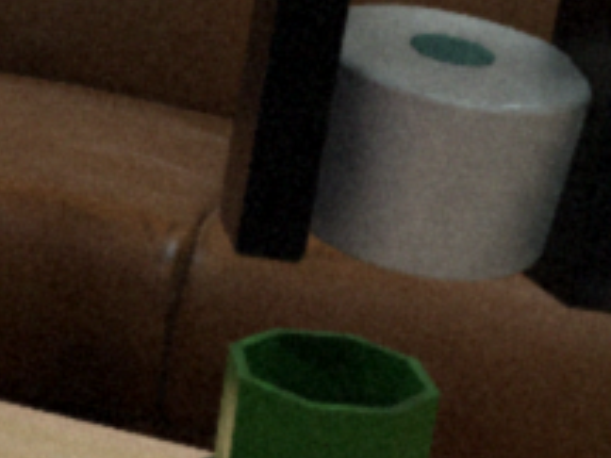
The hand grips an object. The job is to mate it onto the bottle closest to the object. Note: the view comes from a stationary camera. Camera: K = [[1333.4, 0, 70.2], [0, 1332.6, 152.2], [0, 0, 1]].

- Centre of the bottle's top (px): (331, 368)
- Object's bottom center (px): (407, 217)
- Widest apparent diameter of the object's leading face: 270 px
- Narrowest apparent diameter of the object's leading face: 111 px
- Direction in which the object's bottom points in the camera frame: [-0.12, 0.90, 0.43]
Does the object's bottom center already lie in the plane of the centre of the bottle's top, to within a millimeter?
No
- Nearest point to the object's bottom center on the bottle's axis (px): (355, 216)
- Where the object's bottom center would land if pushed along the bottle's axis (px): (383, 367)
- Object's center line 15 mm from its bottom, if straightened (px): (428, 89)
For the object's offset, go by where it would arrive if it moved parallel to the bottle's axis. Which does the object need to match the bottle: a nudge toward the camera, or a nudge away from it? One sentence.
It needs a nudge toward the camera.
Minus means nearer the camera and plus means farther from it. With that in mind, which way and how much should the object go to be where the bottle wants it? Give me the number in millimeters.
-3.2 mm
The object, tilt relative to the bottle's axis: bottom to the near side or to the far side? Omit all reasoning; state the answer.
Far side
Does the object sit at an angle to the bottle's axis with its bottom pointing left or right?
Left
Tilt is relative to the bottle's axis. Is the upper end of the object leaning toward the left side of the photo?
No
